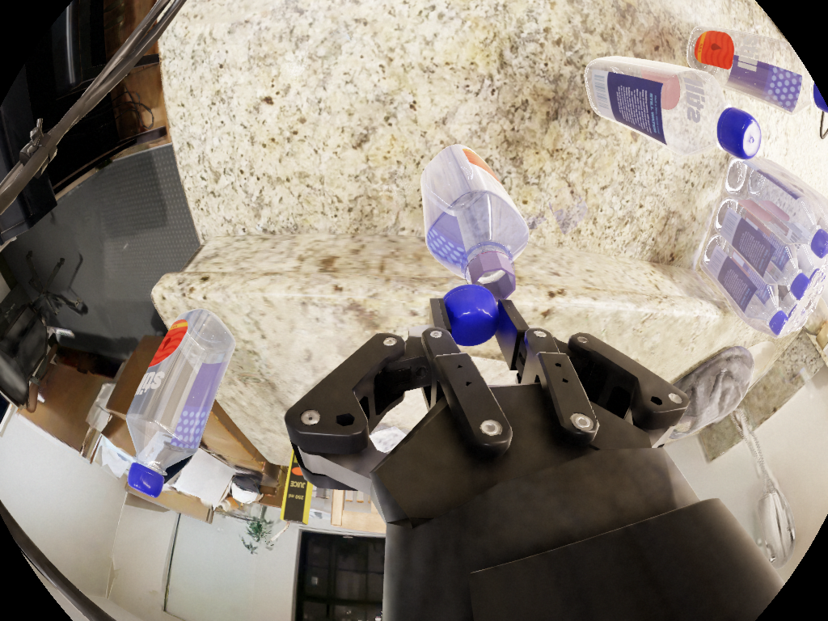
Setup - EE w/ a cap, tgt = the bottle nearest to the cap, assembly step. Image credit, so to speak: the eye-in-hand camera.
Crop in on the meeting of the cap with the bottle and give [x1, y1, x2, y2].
[370, 200, 540, 370]
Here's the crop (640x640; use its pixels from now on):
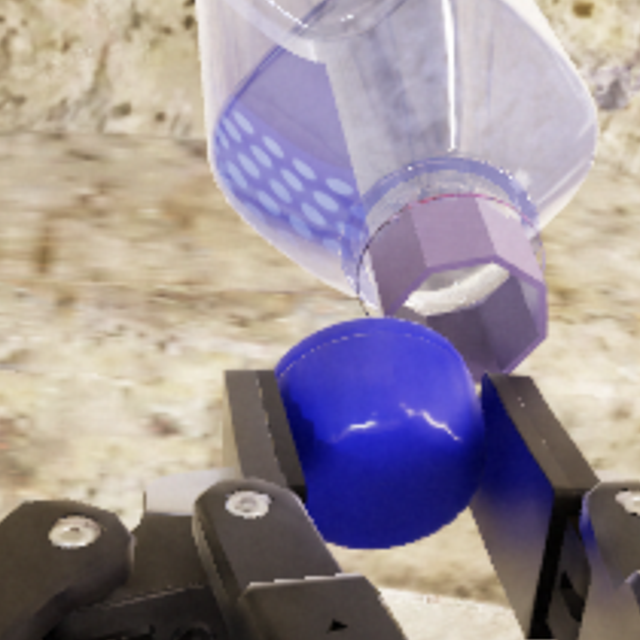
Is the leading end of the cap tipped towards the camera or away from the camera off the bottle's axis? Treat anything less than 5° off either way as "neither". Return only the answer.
neither
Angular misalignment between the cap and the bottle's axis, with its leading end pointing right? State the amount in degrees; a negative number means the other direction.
-0.2
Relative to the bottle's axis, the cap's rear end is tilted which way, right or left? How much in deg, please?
0.2° right
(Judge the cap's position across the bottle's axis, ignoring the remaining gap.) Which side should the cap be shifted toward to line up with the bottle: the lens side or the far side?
the lens side
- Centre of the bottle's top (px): (467, 325)
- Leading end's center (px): (365, 392)
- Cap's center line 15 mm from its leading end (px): (379, 464)
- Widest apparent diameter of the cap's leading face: 207 px
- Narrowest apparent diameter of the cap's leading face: 149 px
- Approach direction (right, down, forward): [-0.01, -0.69, 0.72]
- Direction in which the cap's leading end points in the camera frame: [-0.01, -0.69, 0.72]
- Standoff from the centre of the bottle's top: 4.9 mm
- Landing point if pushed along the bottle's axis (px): (360, 370)
